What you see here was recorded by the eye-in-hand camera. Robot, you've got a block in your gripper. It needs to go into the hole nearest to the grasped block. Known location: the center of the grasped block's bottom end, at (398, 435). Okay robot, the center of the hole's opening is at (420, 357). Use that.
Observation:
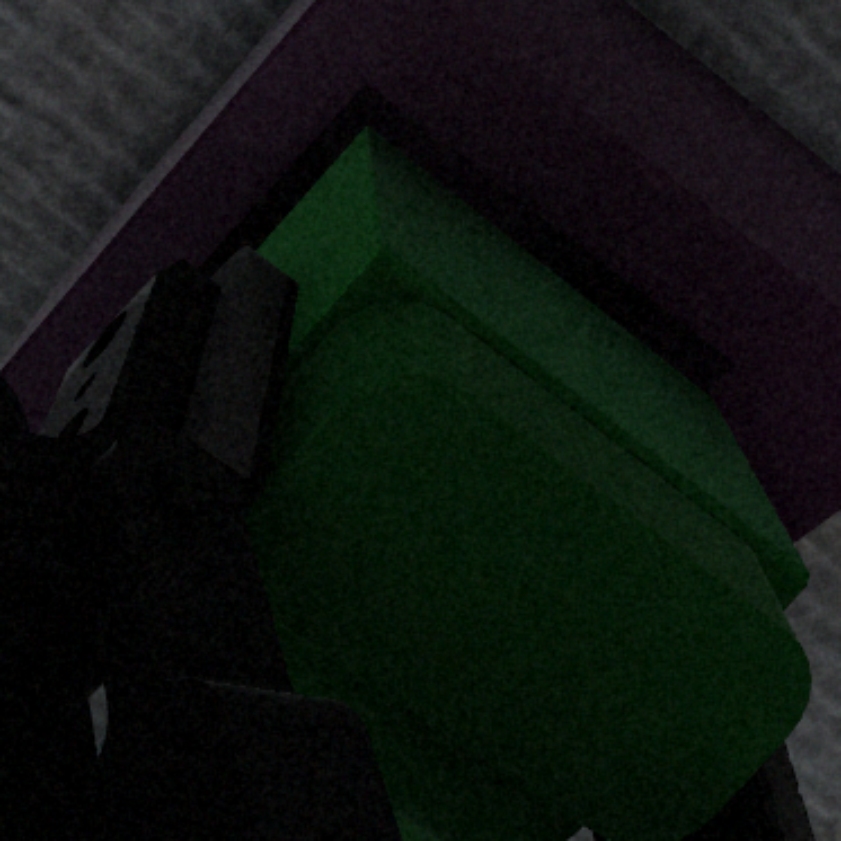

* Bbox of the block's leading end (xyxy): [56, 124, 715, 717]
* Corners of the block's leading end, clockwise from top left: (366, 124), (715, 400), (426, 717), (56, 473)
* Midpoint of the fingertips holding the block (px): (445, 498)
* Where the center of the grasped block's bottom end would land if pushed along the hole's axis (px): (422, 360)
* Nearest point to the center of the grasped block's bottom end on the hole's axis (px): (396, 432)
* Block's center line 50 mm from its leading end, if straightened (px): (279, 810)

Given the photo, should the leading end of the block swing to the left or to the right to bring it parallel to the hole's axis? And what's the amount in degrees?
Right, 12 degrees

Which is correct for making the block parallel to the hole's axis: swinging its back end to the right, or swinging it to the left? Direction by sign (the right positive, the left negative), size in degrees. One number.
-12

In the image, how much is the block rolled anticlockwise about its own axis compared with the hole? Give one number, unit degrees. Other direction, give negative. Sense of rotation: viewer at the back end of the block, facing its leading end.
-3

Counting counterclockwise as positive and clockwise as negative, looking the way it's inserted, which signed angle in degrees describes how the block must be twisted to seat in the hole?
3°

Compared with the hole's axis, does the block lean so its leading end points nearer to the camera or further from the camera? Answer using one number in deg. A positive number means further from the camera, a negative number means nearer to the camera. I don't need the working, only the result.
18

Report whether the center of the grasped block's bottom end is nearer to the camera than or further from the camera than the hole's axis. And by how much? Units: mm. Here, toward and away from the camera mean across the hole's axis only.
Further, 1 mm
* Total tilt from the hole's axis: 22 degrees
